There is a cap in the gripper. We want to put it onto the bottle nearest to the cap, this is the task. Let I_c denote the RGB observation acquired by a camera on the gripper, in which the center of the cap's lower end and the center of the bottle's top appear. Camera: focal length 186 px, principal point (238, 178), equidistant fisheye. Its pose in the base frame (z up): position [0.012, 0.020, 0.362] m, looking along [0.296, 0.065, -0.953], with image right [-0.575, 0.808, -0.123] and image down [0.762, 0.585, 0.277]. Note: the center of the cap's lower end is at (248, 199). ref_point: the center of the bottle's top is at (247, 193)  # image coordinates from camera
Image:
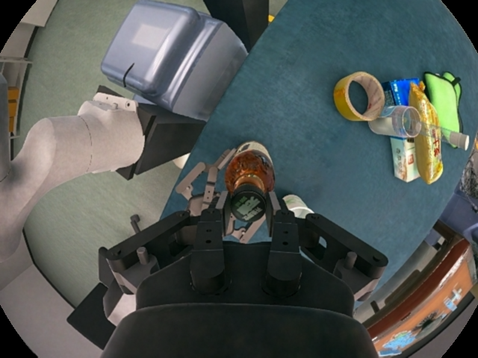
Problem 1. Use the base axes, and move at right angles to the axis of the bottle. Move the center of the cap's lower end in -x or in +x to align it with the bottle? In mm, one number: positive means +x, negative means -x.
0.8
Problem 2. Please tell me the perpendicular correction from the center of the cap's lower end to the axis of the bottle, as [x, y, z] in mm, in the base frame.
[0.8, -1.5, 0.0]
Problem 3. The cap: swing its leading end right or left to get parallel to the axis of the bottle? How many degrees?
Right, 3.8°
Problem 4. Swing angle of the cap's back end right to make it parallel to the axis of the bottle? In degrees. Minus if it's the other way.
-3.8
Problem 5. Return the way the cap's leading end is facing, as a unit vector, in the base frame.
[0.02, -0.06, -1.00]
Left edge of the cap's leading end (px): (231, 196)
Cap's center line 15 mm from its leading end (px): (248, 206)
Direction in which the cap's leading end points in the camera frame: [0.06, -0.29, 0.95]
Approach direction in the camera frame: [0.12, -0.28, 0.95]
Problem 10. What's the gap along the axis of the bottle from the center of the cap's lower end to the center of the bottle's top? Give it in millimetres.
Can't tell exactly at this size: probably 0 to 18 mm. A closer look would help.
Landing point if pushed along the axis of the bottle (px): (249, 194)
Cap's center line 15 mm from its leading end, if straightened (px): (246, 206)
